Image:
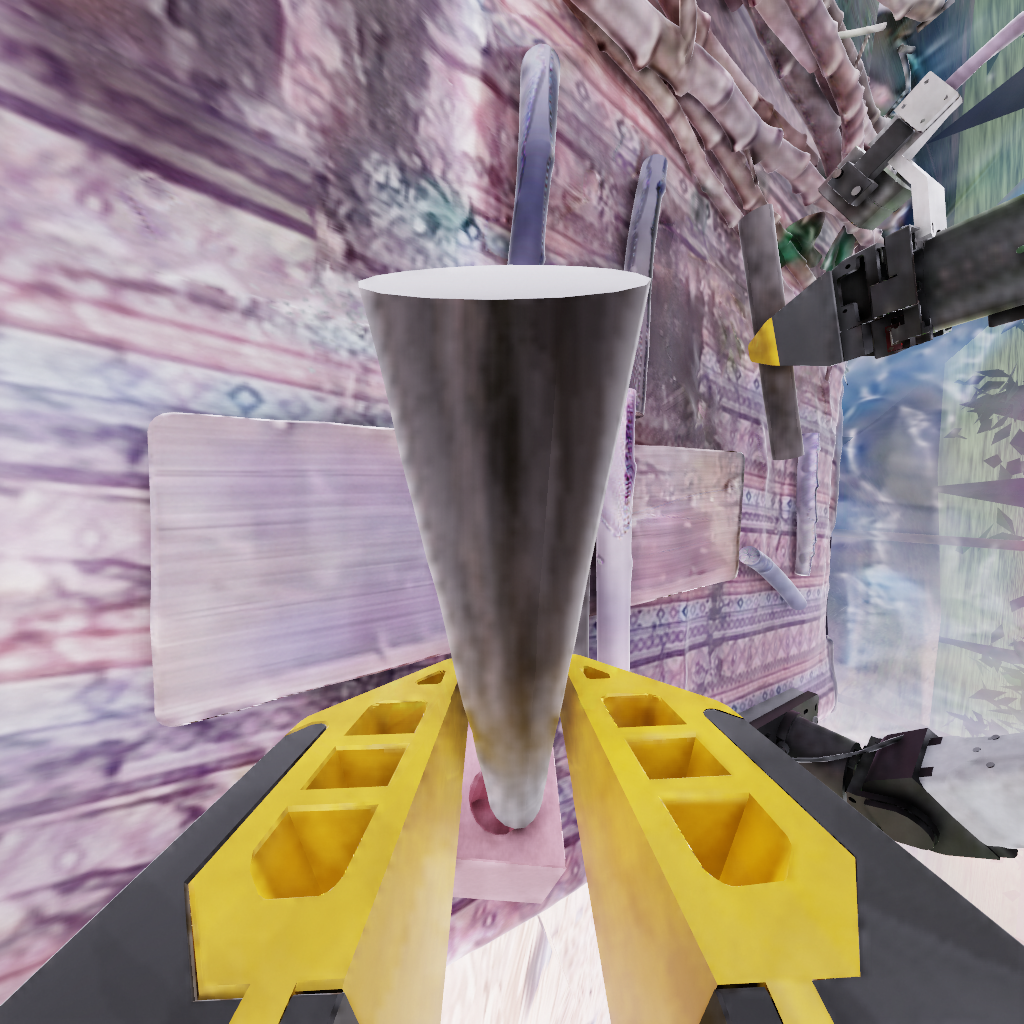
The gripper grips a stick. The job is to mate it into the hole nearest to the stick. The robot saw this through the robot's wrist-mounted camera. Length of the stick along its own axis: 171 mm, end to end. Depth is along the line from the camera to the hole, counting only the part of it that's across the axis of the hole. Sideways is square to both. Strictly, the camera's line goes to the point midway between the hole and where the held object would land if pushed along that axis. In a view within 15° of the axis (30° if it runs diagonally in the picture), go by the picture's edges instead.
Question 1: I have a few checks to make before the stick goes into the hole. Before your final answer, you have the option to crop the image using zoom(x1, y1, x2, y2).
zoom(430, 640, 690, 900)
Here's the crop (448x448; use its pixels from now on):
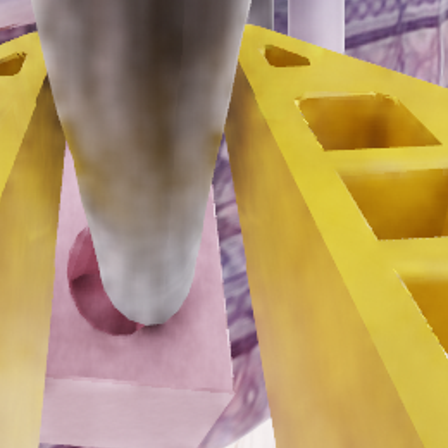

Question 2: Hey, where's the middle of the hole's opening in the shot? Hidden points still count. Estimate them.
(116, 270)

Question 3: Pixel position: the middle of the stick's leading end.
(147, 261)

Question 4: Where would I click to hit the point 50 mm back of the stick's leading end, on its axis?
(145, 195)

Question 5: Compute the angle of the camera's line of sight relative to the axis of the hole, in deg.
25.7°

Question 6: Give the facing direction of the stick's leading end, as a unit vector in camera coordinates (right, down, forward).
[0.01, 0.77, 0.64]

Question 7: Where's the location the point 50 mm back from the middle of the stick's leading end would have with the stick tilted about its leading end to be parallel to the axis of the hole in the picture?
(205, 131)

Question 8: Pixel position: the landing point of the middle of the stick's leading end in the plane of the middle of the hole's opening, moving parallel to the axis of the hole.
(141, 274)

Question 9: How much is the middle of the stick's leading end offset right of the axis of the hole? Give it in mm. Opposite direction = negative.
5.6

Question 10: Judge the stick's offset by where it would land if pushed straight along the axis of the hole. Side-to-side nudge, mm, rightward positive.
-5.6 mm

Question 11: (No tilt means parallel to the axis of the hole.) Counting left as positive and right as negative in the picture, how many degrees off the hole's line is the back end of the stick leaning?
6.1°

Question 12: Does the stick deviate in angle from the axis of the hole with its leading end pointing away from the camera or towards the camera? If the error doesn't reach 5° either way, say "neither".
away
